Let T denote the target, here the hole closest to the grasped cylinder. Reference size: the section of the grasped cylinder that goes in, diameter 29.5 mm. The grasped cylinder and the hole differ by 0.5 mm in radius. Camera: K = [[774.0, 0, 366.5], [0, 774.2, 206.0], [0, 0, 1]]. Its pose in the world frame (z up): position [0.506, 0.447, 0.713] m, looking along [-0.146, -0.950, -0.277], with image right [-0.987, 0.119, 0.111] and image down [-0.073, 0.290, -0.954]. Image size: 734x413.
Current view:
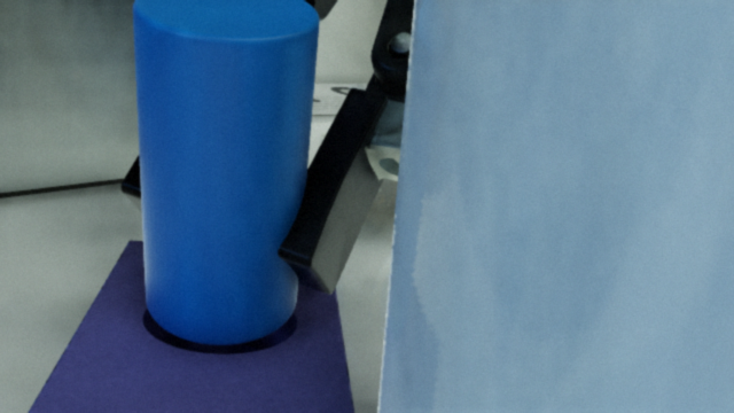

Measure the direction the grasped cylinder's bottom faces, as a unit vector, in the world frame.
[-0.02, -0.25, -0.97]

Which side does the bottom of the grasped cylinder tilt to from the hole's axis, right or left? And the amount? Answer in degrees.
right, 2°

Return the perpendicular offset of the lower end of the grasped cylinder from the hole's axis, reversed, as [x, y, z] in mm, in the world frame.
[0.0, -0.3, 0.0]

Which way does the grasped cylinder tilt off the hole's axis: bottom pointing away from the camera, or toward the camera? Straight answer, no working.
away

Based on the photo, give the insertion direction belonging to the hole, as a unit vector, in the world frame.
[0.00, 0.00, -1.00]

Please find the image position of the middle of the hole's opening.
[221, 318]

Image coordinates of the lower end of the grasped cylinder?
[222, 297]

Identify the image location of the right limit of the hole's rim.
[297, 321]

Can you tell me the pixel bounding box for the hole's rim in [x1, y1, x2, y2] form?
[142, 288, 297, 353]

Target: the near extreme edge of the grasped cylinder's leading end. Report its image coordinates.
[220, 347]

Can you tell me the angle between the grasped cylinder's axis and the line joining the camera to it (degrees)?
52°

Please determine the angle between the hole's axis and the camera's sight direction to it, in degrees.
65°

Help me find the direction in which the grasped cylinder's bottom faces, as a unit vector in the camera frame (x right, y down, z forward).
[-0.12, 0.85, 0.51]

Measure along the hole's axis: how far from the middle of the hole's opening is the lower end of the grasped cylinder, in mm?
4.7 mm

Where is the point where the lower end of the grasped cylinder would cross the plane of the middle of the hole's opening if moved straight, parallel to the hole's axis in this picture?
[221, 318]

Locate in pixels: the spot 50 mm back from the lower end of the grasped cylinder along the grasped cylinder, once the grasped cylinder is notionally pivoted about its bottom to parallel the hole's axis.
[239, 43]
